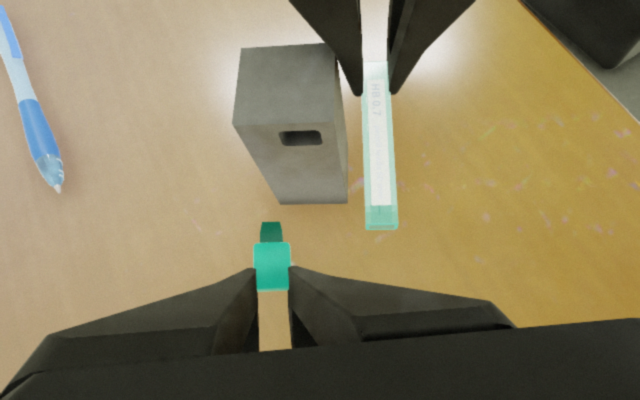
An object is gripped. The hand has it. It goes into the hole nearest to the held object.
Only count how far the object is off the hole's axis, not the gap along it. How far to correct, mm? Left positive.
-7.3 mm
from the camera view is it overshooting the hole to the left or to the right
to the left
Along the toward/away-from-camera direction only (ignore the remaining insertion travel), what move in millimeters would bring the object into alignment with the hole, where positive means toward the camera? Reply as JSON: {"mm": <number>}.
{"mm": 2.6}
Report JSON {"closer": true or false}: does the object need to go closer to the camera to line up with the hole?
{"closer": true}
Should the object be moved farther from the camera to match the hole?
No
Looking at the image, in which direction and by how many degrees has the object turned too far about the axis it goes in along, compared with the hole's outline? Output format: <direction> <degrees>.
clockwise 13
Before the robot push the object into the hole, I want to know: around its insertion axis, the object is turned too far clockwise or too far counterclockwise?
Too far clockwise
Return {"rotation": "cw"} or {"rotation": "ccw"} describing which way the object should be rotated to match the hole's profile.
{"rotation": "ccw"}
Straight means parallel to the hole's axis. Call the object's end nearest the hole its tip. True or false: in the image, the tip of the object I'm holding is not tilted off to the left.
False
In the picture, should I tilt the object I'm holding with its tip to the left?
No
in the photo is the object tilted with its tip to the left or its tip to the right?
left
